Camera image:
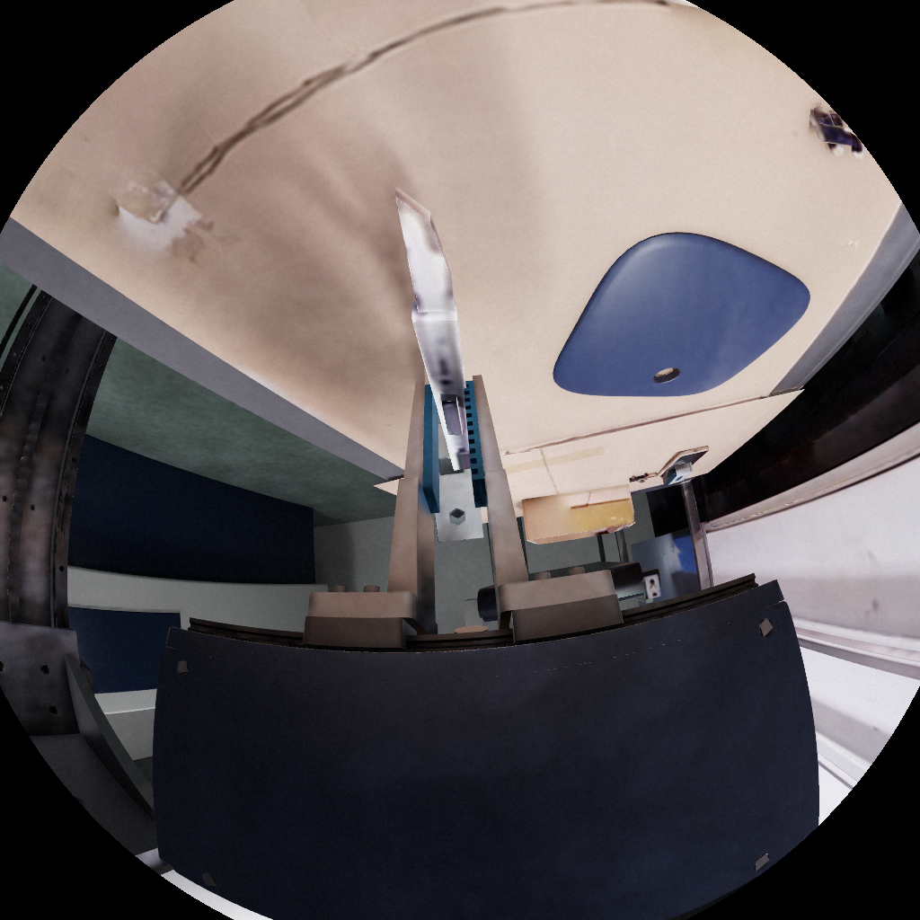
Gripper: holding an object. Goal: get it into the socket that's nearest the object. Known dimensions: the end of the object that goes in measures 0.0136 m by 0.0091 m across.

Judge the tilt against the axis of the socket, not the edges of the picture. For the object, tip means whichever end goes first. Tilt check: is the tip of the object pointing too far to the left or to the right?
right
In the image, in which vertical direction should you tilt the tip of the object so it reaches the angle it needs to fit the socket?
Up
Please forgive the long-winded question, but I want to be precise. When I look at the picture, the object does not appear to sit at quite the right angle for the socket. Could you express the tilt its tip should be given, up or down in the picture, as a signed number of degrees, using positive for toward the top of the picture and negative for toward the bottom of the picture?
+20°
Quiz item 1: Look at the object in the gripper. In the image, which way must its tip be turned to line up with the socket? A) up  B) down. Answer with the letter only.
A
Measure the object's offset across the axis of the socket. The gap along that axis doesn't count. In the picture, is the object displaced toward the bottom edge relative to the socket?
No
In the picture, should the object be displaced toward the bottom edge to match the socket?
Yes
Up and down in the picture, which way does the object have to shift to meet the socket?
Down
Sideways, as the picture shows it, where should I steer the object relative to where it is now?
Further left
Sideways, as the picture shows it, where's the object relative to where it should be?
Too far right
